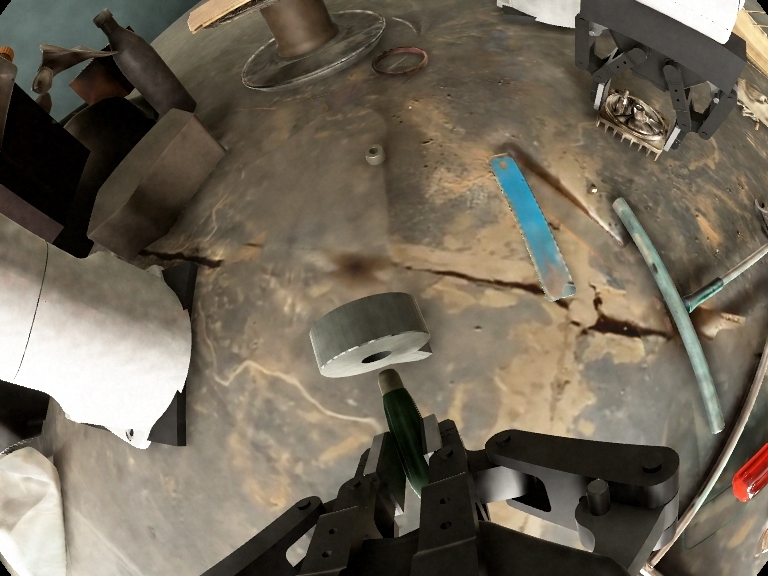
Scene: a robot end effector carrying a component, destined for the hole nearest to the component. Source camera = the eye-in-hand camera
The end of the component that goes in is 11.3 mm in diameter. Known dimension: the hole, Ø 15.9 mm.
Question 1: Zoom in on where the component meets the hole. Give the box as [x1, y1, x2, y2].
[310, 300, 440, 430]
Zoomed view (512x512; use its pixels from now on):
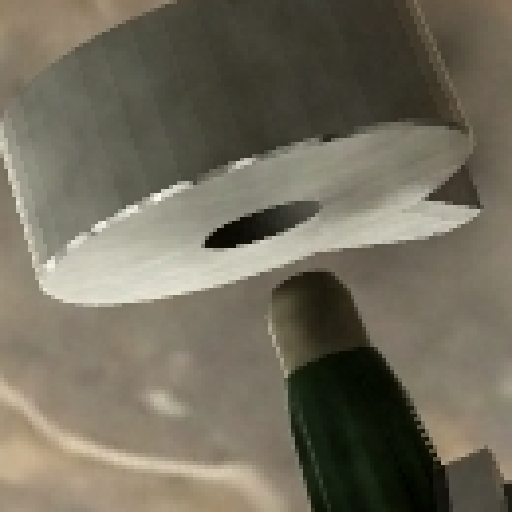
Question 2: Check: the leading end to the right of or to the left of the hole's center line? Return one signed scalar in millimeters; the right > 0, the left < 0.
2.0
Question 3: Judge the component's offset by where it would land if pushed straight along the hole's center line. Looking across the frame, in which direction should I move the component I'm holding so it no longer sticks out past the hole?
To the left.
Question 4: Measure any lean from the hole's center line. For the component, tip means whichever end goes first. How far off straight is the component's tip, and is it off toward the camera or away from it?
9°, away from the camera
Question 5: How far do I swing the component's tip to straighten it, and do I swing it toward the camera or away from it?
9°, toward the camera
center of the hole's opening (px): [262, 225]
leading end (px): [298, 278]
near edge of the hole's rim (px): [256, 211]
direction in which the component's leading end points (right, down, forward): [-0.32, -0.77, 0.55]
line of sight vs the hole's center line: 77°
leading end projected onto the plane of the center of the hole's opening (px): [278, 223]
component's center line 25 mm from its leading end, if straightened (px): [367, 464]
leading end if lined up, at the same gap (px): [282, 281]
